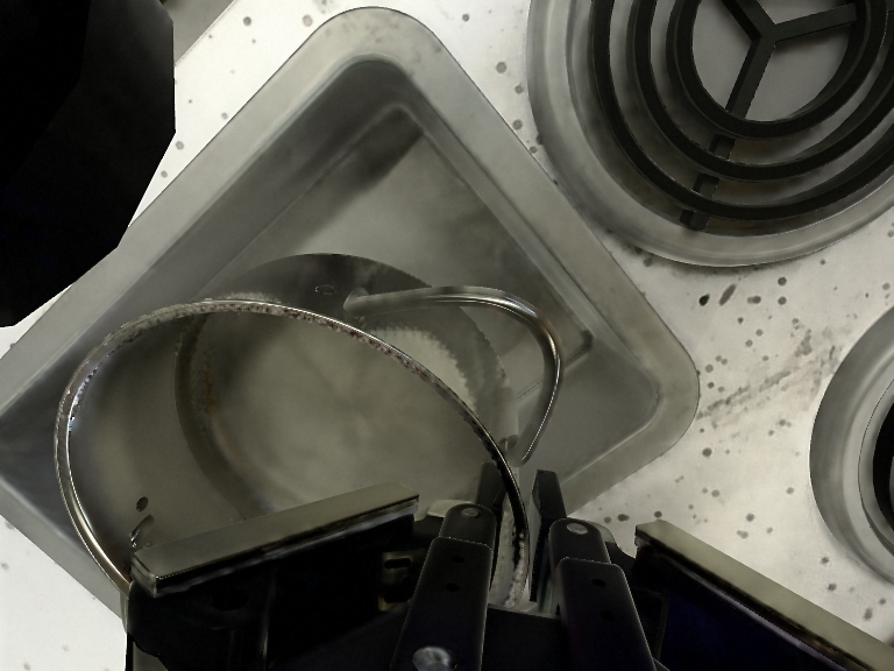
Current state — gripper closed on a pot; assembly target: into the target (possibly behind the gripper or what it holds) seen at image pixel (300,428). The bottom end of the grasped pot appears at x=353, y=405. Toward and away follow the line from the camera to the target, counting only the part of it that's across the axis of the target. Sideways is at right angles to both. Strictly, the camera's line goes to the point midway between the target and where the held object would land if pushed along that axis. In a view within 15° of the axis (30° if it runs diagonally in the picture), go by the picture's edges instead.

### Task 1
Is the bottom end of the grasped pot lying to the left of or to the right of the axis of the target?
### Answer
right

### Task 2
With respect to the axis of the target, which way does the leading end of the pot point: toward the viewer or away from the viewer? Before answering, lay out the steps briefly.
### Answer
If it were straight, the pot would be seen about 27° from end-on
It's seen about 37° from end-on
Its tail end leans 37 - 27 = 10° away from the viewer, so its leading end points toward the viewer
So: toward

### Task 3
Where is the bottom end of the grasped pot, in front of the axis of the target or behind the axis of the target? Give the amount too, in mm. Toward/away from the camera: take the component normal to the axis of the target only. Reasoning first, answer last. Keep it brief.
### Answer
Leading end at x=353, y=405, target at x=300, y=428
Gap along the axis ≈ 8.2 mm
Pushed straight in, it lands at x=358, y=396
Its miss has a component of 56.6 px toward the viewer
Scale that way ≈ 2.41 px/mm
Offset = 56.6 / 2.41 = 23.5 mm
So: 23.5 mm in front
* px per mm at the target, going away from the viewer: 2.3
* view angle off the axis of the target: 31°
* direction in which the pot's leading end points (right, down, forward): [0.16, -0.42, 0.89]
